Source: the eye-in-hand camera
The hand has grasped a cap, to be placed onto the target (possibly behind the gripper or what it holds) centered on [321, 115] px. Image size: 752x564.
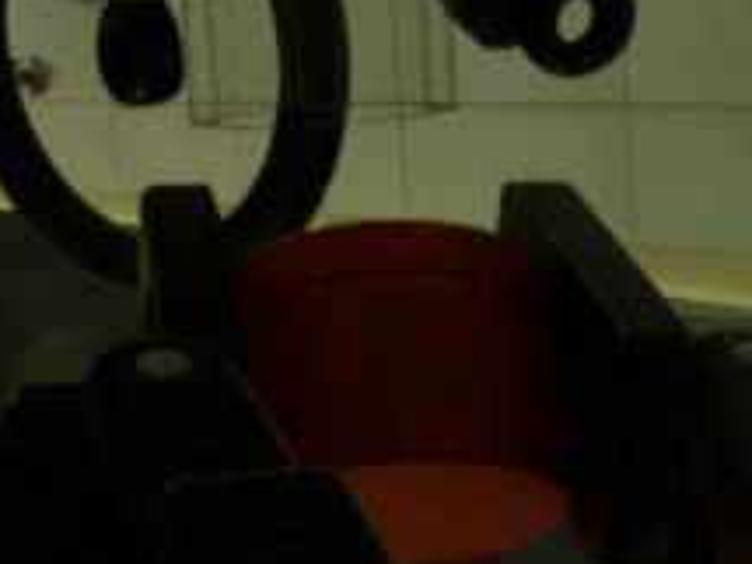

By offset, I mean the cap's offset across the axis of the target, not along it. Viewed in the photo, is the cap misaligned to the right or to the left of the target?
Right
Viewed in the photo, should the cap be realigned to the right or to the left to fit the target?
Left
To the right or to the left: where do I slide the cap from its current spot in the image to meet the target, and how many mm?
To the left, 3.6 mm
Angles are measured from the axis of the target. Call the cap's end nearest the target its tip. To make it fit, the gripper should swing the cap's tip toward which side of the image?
Right
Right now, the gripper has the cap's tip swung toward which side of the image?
Left
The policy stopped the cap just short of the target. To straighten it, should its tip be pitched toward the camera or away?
Its tip should be pitched toward the camera.
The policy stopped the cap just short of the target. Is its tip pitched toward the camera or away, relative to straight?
Its tip is pitched away from the camera.
